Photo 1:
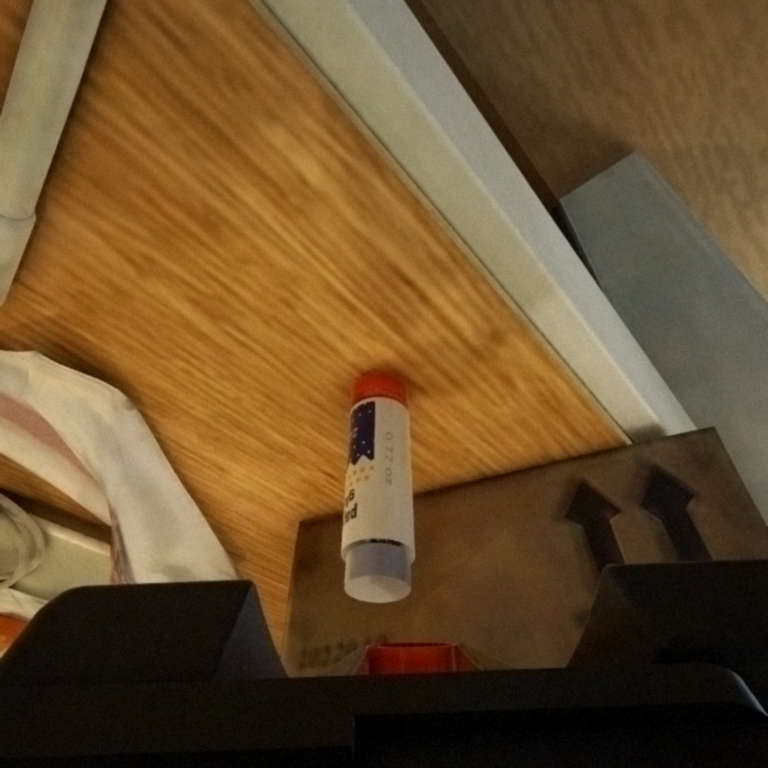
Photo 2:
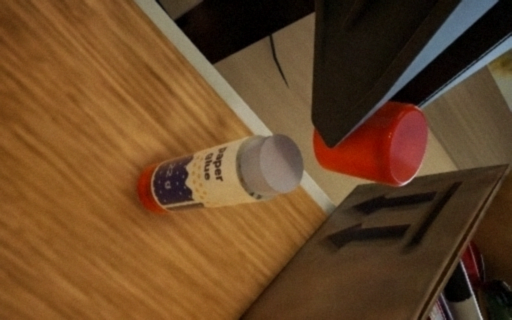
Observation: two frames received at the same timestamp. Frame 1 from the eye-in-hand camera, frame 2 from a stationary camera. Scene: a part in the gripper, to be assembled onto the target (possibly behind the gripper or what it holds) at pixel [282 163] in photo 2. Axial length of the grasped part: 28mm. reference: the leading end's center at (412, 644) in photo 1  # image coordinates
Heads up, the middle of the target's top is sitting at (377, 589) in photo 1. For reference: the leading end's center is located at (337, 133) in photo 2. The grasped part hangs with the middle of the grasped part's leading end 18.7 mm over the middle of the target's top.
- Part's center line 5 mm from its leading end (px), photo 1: (412, 664)
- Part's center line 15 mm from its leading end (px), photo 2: (373, 140)
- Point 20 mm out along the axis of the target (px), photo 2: (323, 154)
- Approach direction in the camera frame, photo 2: [-0.64, 0.15, 0.75]
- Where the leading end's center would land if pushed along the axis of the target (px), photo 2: (299, 143)
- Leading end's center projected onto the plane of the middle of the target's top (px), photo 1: (411, 581)

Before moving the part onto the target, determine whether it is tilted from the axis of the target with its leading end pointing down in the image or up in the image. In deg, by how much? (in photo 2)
20 degrees up

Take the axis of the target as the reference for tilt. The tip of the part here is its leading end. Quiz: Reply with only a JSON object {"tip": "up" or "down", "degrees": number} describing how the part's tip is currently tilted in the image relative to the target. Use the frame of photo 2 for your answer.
{"tip": "up", "degrees": 20}

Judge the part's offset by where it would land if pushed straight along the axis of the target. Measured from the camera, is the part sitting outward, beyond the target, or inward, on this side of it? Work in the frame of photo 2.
Outward

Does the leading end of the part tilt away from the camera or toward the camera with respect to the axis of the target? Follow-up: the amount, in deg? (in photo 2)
1 degree toward

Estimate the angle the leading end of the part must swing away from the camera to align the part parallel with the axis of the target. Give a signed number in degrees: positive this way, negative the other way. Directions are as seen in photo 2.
1

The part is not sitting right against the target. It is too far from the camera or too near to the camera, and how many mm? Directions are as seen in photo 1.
Too near to the camera, by 6.6 mm.

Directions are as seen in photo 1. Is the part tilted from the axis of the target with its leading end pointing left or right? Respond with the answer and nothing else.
Left

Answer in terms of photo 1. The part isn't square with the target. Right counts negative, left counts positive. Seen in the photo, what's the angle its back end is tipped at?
-2°
